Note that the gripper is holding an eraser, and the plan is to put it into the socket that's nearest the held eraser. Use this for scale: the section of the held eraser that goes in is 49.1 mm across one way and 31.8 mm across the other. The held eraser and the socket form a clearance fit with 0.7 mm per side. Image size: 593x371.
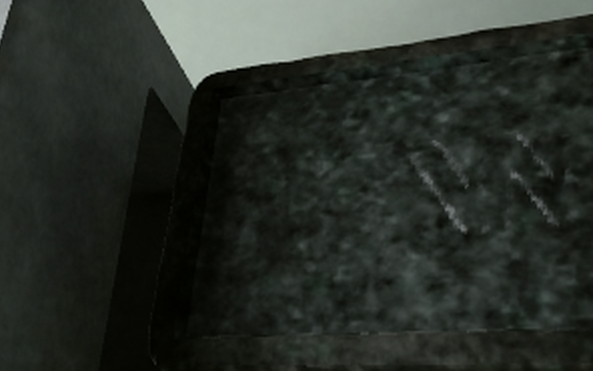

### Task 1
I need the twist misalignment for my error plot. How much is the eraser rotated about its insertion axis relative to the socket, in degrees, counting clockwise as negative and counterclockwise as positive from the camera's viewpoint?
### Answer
-3°
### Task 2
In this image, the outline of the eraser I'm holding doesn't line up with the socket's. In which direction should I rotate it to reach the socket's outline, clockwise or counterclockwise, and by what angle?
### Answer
Counterclockwise, 3°.
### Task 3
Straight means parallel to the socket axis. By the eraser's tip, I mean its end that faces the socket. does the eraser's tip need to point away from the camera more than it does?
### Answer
no
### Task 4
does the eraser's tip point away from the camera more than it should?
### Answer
yes
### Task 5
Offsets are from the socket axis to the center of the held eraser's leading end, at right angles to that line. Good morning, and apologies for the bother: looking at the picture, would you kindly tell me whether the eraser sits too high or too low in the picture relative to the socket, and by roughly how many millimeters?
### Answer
Too high, by 1 mm
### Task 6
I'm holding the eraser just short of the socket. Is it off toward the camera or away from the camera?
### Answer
It's off toward the camera.
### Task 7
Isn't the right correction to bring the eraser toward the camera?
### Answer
No
